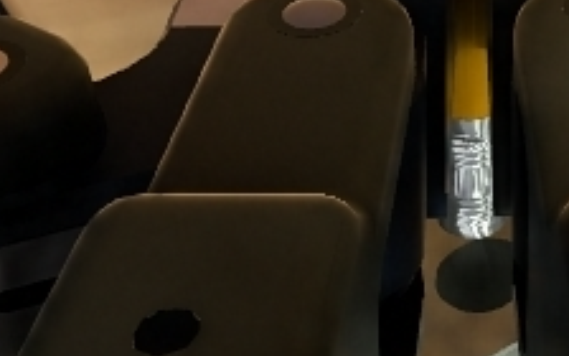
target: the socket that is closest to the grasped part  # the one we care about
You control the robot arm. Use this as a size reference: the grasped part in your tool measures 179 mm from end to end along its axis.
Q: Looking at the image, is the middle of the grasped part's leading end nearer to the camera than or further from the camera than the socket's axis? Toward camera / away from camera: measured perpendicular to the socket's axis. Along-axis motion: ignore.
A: Further
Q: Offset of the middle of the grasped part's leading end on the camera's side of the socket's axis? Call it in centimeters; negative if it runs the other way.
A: -0.38
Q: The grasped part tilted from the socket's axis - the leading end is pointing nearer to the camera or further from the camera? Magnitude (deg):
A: 6° nearer
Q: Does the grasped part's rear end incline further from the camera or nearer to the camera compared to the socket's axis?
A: Further
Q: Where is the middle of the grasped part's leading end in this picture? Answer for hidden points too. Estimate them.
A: (471,219)
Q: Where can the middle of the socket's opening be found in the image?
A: (482,273)
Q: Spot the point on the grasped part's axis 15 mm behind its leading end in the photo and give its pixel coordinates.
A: (469,104)
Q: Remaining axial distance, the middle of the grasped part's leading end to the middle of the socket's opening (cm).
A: 0.48 cm
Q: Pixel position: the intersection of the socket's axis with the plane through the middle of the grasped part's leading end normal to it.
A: (475,244)
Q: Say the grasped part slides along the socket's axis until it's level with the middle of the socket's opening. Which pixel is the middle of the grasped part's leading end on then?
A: (479,247)
